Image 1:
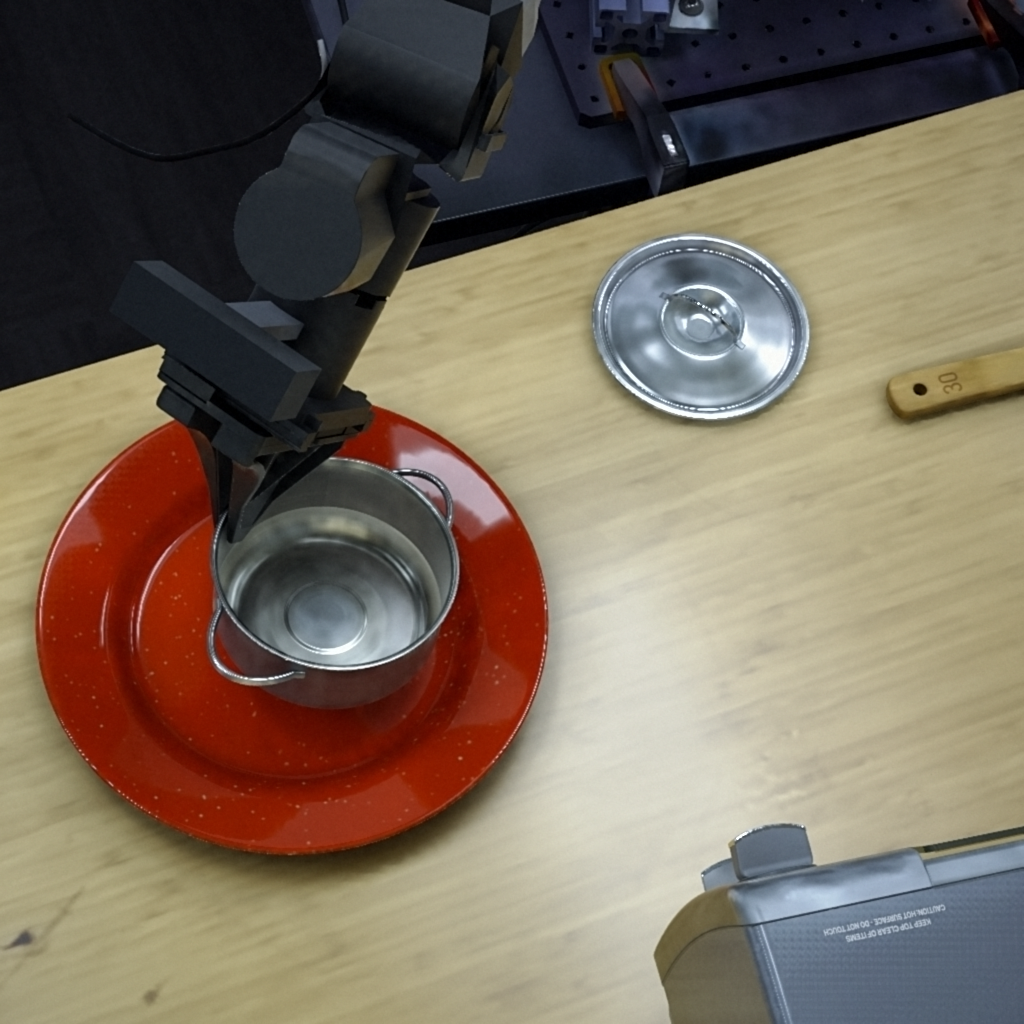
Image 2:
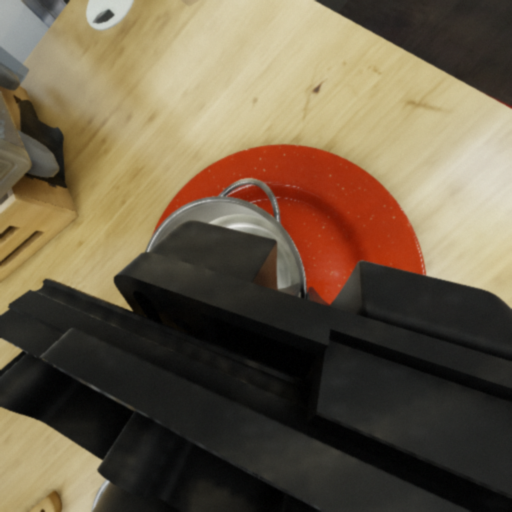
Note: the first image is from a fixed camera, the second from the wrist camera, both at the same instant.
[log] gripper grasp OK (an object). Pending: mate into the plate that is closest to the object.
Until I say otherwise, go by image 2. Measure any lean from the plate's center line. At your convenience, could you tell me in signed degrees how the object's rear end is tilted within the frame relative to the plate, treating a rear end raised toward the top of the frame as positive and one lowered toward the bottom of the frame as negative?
-5.8°
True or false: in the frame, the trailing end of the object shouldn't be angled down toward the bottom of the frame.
True
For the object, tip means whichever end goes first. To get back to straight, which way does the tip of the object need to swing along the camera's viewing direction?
Away from the camera
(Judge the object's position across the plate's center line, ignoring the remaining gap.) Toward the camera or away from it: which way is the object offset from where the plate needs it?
Away
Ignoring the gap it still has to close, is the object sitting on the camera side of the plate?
No
